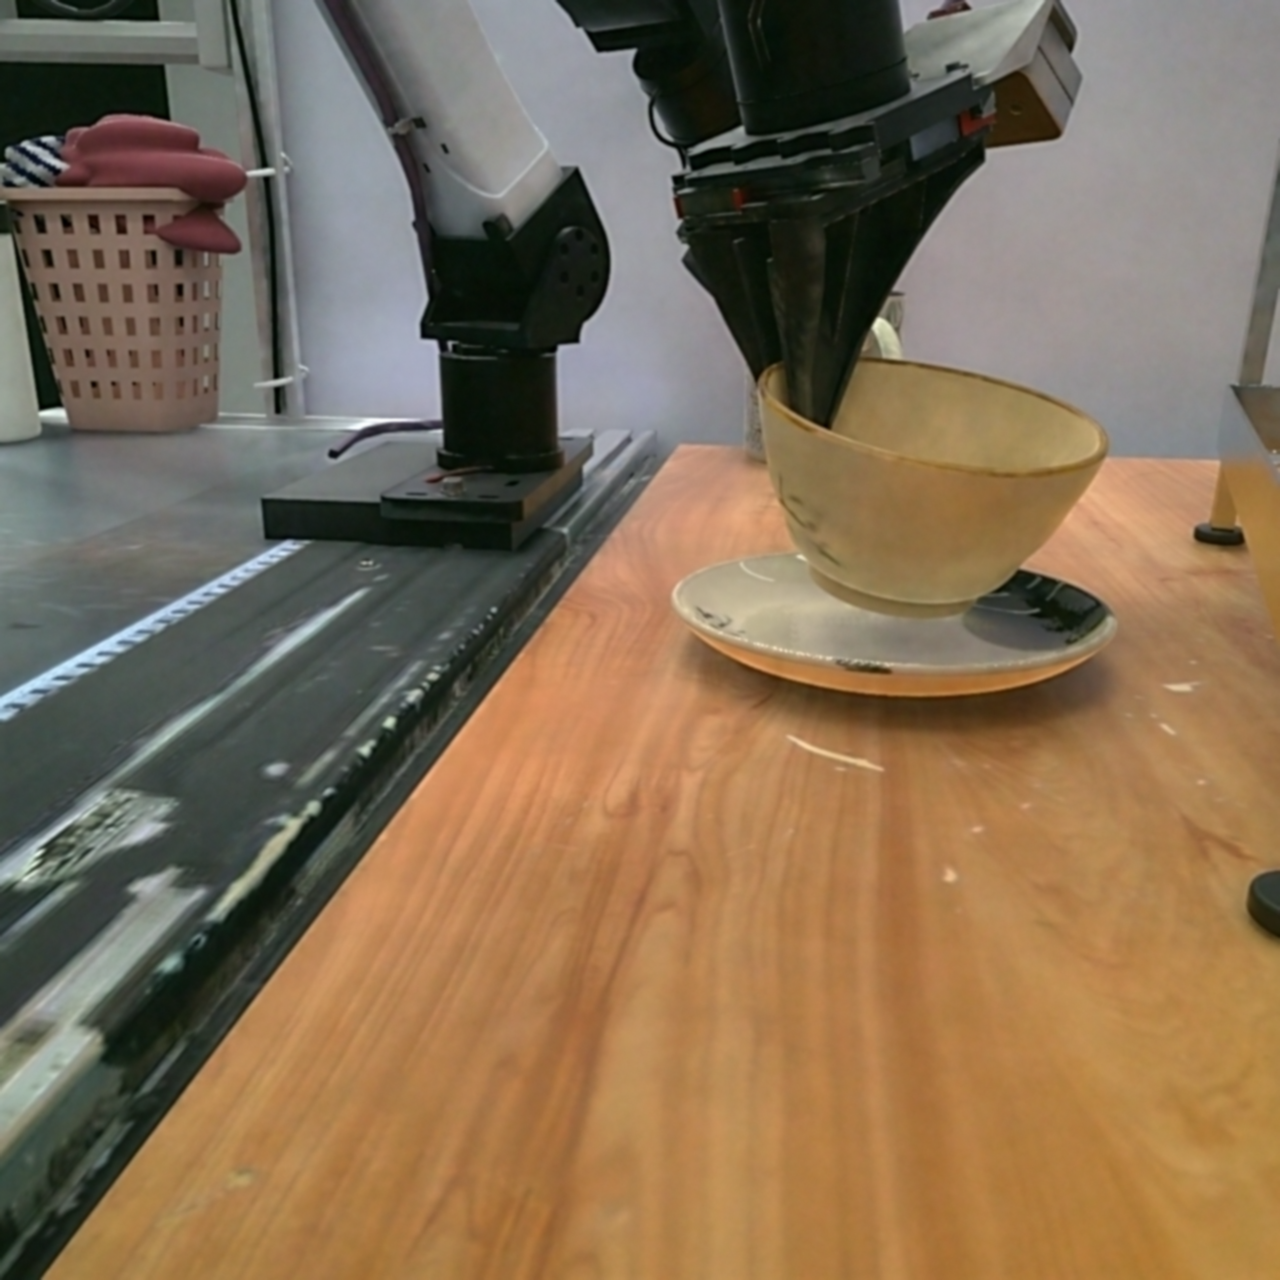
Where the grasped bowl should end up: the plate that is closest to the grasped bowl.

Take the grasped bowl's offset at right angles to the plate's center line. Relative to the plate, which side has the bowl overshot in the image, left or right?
Right
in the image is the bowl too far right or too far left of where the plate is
too far right
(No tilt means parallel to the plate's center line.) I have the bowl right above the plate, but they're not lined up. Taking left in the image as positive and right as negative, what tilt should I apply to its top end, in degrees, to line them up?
7°
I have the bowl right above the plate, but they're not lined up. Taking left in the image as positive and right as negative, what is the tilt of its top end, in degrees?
-7°
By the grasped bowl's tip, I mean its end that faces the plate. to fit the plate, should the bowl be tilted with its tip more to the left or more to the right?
right
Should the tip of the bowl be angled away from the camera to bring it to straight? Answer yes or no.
no
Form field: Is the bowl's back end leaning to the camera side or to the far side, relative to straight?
The back end leans 8° to the camera side.
